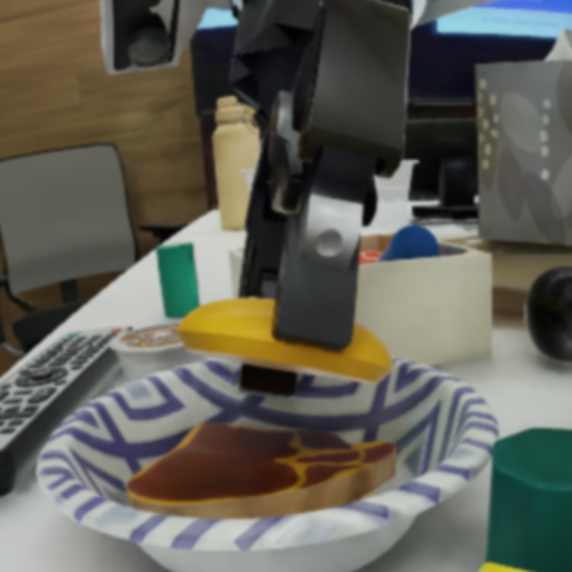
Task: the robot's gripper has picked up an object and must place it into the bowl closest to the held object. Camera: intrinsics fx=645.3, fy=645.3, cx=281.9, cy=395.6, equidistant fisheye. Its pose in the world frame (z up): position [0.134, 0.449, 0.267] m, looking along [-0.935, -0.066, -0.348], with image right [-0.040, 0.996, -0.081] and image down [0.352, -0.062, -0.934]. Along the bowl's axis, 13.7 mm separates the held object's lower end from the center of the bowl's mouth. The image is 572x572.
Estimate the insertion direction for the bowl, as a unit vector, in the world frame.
[0.00, 0.00, -1.00]
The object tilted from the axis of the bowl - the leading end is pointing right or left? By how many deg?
Left, 16°
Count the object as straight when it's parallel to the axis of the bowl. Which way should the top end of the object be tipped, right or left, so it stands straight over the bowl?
It should be tipped left.
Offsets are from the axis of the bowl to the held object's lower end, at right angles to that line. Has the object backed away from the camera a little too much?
Yes
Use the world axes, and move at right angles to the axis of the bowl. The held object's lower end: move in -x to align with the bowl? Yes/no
No
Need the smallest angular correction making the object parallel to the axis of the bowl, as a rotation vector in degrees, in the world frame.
[14, 20, 0]
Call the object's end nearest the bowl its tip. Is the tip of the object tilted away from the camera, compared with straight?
No
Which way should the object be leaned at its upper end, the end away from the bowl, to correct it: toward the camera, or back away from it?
Toward the camera
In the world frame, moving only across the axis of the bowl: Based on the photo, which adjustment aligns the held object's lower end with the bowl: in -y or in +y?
-y
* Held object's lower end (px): x=281, y=368
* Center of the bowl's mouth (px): x=264, y=413
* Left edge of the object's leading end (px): x=183, y=350
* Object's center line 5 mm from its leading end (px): x=283, y=353
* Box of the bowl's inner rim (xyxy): [65, 353, 467, 517]
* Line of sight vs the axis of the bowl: 68°
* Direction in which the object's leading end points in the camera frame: [-0.18, 0.98, 0.01]
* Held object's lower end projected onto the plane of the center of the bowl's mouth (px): x=284, y=406
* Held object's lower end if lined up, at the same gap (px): x=260, y=374
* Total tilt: 25°
